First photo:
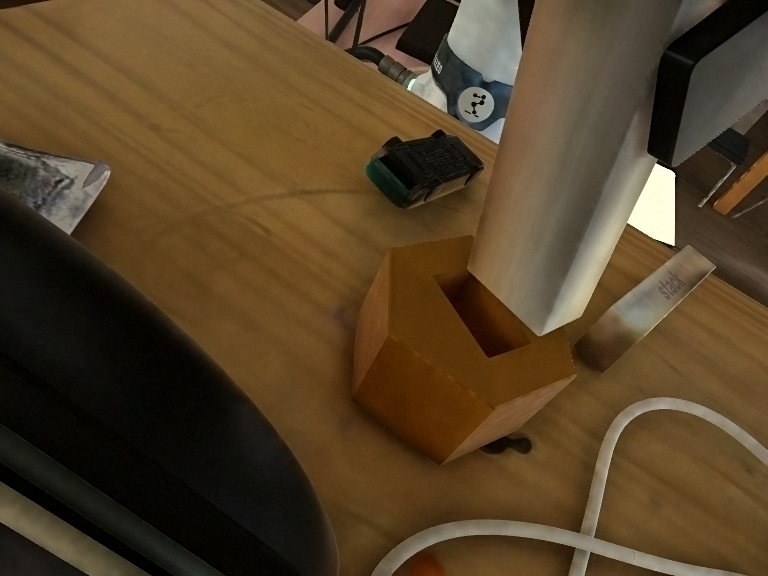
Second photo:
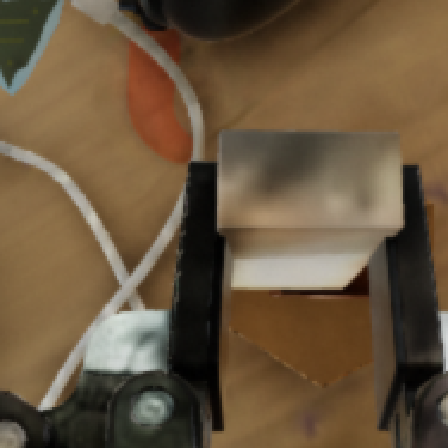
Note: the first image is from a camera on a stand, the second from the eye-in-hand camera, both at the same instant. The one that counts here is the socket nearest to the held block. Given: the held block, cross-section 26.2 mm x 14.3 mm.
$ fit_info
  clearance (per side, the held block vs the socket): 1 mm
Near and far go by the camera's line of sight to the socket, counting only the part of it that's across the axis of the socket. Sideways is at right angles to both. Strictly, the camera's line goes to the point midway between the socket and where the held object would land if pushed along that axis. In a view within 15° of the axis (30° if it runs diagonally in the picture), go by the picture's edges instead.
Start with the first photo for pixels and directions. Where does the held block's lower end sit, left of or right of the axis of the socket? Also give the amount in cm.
Right, 0.56 cm

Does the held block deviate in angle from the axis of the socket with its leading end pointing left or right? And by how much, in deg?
Right, 14°

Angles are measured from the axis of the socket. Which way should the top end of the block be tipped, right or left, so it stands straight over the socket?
It should be tipped right.

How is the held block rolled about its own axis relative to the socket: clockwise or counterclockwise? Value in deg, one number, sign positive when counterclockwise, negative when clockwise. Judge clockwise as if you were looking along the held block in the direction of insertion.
2

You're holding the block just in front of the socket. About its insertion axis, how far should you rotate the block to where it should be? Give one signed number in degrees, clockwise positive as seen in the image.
+2°

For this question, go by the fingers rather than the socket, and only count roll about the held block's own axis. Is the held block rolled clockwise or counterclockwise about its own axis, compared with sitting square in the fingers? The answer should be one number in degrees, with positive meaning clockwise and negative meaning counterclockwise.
-1

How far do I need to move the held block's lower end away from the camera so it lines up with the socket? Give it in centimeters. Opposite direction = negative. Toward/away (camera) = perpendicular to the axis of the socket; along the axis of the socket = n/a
0.48

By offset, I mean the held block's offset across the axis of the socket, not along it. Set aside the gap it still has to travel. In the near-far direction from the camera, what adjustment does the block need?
Move it farther from the camera.
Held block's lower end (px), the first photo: [521, 292]
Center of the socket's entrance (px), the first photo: [481, 308]
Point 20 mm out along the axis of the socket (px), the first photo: [517, 259]
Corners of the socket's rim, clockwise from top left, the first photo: [431, 275], [475, 266], [532, 343], [488, 358]
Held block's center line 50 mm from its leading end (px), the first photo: [595, 89]
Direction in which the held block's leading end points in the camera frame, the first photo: [-0.09, 0.73, 0.67]
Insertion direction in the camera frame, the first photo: [-0.32, 0.63, 0.71]
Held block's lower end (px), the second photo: [287, 258]
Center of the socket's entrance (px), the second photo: [325, 265]
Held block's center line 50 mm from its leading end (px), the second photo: [300, 214]
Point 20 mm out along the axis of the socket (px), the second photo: [315, 267]
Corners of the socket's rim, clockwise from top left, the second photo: [270, 231], [383, 233], [381, 299], [268, 296]
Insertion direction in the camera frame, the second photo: [0.22, 0.19, 0.96]
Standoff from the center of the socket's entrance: 1.63 cm
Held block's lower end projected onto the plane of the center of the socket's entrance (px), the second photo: [297, 257]
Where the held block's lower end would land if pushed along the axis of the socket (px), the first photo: [490, 331]

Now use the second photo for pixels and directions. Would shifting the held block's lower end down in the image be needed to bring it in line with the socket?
Yes

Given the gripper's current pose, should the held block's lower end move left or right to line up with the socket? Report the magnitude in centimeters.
Right, 0.70 cm
